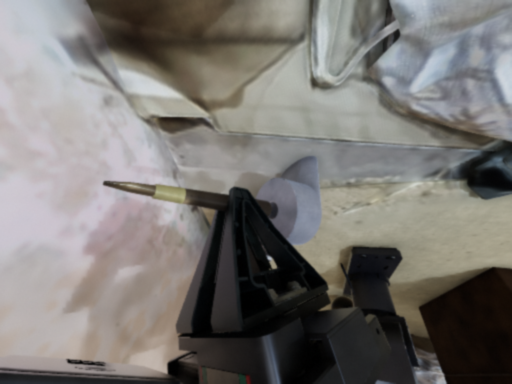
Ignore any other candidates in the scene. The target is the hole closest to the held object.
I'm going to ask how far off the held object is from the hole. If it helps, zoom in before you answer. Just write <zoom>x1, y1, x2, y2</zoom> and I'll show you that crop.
<zoom>220, 170, 320, 270</zoom>
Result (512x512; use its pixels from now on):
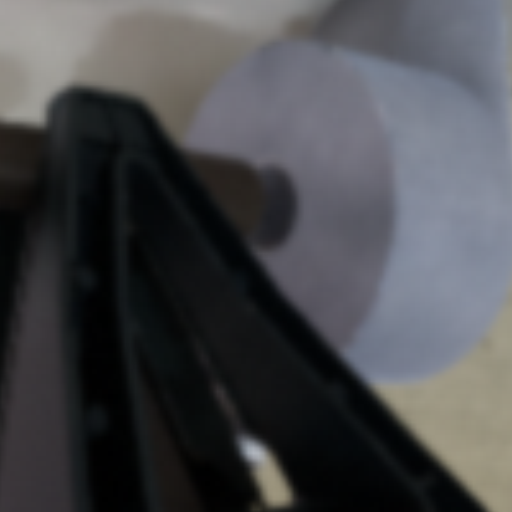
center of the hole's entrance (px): (266, 207)
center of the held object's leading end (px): (238, 202)
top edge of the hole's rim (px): (271, 164)
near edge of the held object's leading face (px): (269, 206)
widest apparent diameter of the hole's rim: 87 px
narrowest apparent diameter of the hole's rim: 57 px
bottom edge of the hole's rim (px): (262, 251)
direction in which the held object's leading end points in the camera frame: [0.74, 0.17, 0.65]
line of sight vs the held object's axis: 45°
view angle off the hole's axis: 50°
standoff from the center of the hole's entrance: 10.9 mm
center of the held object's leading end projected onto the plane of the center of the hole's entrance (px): (287, 208)
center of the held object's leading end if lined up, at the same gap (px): (217, 202)

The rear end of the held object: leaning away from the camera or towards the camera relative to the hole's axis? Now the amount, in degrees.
6° towards

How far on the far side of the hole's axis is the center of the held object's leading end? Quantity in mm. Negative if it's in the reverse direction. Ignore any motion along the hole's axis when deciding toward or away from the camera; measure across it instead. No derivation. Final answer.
-5.4

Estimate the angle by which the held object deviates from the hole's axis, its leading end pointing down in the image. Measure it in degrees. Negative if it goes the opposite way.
2
